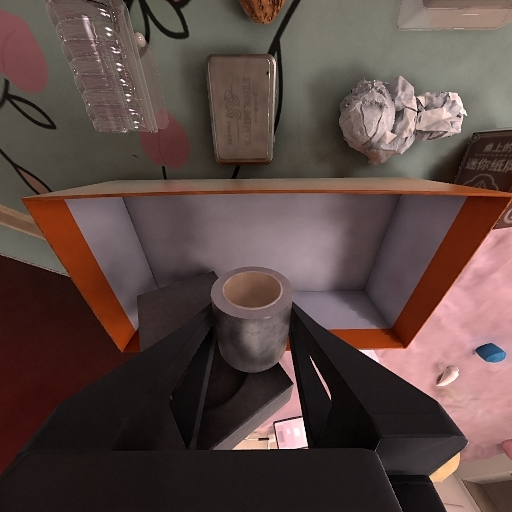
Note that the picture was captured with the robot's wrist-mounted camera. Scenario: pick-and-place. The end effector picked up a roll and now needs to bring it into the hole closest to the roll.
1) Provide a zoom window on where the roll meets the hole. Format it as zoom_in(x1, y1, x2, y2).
zoom_in(150, 242, 420, 512)
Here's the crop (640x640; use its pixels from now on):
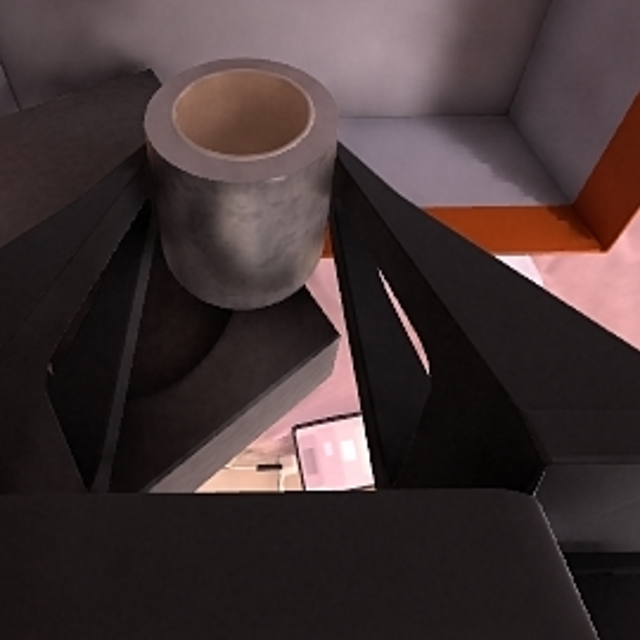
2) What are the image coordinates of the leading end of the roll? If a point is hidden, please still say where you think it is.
(243, 227)
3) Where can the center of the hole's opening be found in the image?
(141, 277)
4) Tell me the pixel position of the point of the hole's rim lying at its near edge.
(141, 399)
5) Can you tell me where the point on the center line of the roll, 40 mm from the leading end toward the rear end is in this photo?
(242, 116)
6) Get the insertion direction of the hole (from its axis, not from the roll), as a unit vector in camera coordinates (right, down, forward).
[0.00, 0.86, 0.52]
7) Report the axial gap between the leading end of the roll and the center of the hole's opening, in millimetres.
3 mm
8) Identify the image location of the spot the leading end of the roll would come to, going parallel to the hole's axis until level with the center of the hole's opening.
(243, 233)
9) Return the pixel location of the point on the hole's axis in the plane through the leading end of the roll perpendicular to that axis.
(139, 270)
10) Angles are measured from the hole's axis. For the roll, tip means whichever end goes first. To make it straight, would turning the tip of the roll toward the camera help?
No
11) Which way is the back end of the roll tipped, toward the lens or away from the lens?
Away from the lens
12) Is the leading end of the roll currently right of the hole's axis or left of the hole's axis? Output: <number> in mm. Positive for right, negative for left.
29
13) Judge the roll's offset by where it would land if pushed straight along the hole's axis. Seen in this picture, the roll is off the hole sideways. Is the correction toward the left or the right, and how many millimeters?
Toward the left, 29 mm
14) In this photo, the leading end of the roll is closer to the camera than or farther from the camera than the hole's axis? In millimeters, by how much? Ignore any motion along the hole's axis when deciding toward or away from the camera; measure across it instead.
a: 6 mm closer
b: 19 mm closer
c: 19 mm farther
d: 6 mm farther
d
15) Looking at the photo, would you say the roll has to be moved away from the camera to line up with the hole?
No
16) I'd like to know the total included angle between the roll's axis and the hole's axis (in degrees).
3°
